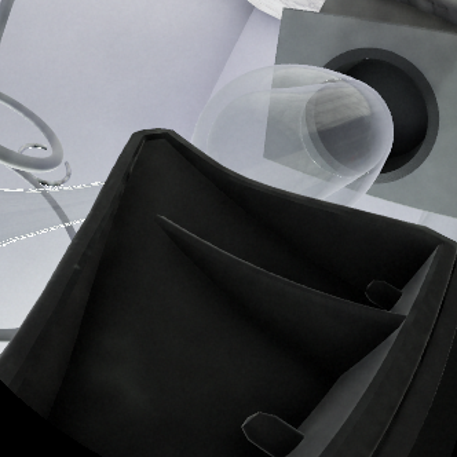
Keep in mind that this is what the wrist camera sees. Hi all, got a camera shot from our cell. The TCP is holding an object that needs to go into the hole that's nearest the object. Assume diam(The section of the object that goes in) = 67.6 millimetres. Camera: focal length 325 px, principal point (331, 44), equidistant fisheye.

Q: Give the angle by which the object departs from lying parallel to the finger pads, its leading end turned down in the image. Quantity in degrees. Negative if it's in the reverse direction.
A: 0.7
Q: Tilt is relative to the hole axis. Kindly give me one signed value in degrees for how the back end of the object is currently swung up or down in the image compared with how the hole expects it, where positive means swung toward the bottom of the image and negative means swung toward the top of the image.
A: -4.9°
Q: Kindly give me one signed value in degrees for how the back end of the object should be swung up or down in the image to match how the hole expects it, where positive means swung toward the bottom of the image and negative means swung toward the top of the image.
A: +4.9°
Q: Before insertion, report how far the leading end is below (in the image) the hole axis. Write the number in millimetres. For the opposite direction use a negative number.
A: 4.6
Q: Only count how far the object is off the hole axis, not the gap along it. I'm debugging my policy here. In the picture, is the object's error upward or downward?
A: Downward
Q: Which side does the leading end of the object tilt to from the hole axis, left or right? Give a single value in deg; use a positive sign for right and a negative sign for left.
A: 2.5
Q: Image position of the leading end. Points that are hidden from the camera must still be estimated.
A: (343, 129)
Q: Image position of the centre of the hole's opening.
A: (368, 118)
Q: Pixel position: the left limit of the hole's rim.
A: (314, 113)
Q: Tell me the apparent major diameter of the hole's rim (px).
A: 118 px
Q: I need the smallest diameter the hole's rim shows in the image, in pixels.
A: 111 px
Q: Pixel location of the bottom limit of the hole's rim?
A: (366, 173)
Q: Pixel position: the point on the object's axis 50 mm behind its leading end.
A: (294, 146)
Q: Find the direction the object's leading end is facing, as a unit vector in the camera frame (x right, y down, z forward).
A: [0.44, 0.09, 0.89]
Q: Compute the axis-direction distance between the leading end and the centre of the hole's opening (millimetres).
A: 13.3 mm
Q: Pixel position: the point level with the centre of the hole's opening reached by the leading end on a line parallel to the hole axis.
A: (351, 124)
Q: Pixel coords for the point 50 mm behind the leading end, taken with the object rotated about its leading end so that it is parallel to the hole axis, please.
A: (299, 156)
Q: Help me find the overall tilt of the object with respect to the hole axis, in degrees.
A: 5.5°
